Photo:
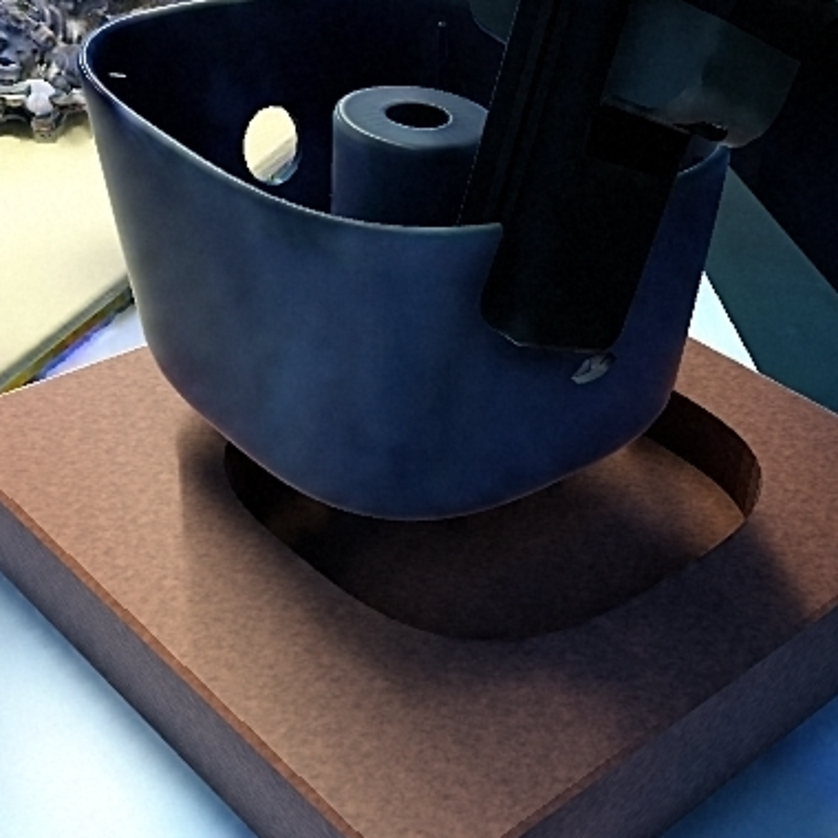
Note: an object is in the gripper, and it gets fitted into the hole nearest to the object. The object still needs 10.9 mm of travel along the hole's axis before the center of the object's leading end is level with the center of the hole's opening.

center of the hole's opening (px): [496, 458]
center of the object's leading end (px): [417, 377]
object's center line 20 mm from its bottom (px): [417, 258]
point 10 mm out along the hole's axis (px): [496, 407]
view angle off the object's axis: 60°
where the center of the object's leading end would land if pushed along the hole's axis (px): [421, 434]
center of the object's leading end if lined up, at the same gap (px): [496, 402]
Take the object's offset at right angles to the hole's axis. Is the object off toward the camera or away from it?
away
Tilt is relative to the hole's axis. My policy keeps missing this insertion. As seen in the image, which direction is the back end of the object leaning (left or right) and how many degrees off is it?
Right, 4 degrees
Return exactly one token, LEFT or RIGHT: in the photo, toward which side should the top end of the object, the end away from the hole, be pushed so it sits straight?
LEFT
